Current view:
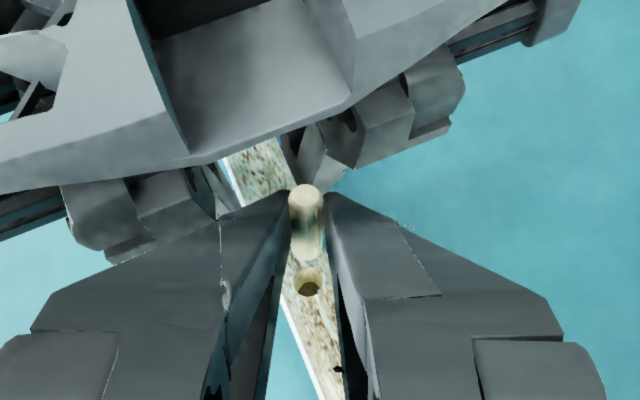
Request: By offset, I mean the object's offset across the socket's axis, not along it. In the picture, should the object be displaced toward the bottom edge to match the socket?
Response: Yes
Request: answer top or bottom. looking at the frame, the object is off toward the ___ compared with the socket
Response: top
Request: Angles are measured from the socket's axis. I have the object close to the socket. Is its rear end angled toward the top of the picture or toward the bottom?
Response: Top
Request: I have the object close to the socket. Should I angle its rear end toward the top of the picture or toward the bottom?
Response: Bottom
